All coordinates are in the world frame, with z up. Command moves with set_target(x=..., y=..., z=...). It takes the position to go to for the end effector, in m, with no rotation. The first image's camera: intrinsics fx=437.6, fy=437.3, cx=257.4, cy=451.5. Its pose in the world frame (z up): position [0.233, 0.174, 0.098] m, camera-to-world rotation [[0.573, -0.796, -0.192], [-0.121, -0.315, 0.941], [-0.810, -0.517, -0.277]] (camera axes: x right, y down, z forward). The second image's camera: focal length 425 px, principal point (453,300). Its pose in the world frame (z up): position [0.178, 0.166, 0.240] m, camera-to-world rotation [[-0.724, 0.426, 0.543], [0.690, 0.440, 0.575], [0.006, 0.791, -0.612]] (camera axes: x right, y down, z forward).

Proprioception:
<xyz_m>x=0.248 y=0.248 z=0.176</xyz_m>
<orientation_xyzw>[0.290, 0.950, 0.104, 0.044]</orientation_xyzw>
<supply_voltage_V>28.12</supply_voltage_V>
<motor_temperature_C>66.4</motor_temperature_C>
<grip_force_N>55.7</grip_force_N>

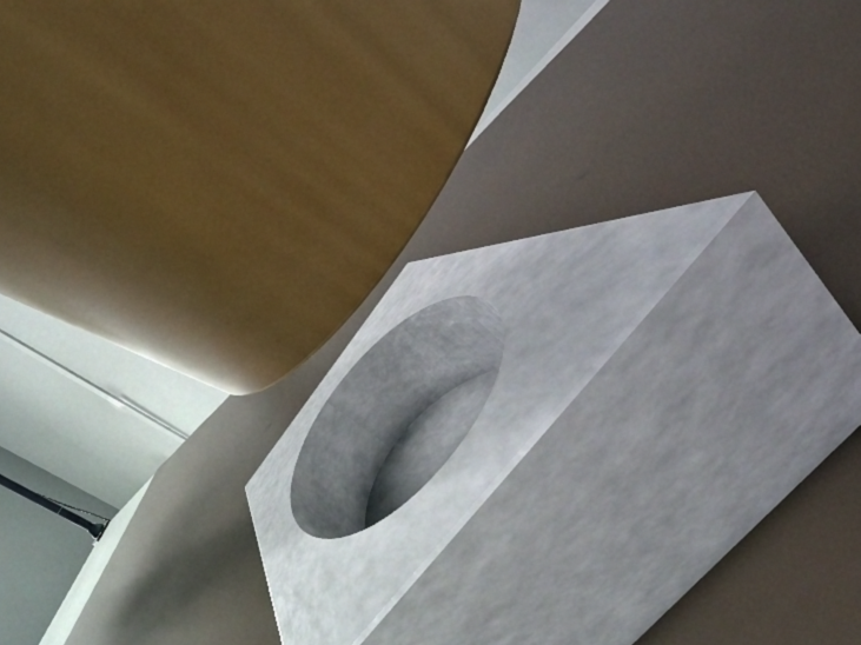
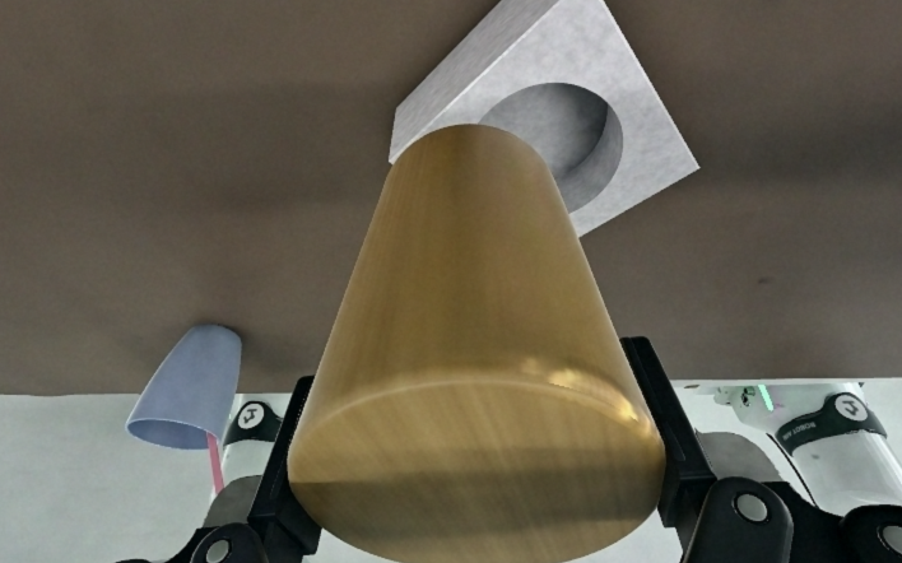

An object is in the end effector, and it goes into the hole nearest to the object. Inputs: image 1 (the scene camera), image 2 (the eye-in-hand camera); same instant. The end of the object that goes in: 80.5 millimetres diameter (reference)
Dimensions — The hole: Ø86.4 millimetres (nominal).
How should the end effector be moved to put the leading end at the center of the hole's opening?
set_target(x=0.224, y=0.284, z=0.122)

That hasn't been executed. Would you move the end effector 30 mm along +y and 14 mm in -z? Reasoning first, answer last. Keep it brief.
Now at x=0.248 y=0.248 z=0.176
Move by x=0.000 y=0.030 z=-0.014
x: 0.248 + 0.000 = 0.248
y: 0.248 + 0.030 = 0.278
z: 0.176 - 0.014 = 0.162
Final answer: set_target(x=0.248, y=0.278, z=0.162)

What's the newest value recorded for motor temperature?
66.4 C
